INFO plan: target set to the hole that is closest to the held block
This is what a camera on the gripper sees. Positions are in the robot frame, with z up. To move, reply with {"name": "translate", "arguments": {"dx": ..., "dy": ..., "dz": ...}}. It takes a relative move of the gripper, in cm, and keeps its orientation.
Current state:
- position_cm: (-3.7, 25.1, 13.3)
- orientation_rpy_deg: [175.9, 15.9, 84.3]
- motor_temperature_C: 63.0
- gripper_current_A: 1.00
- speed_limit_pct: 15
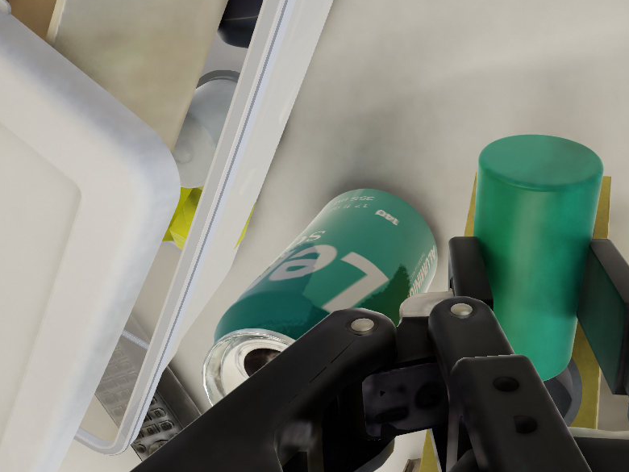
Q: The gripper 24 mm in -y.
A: {"name": "translate", "arguments": {"dx": 0.0, "dy": -2.4, "dz": 0.0}}
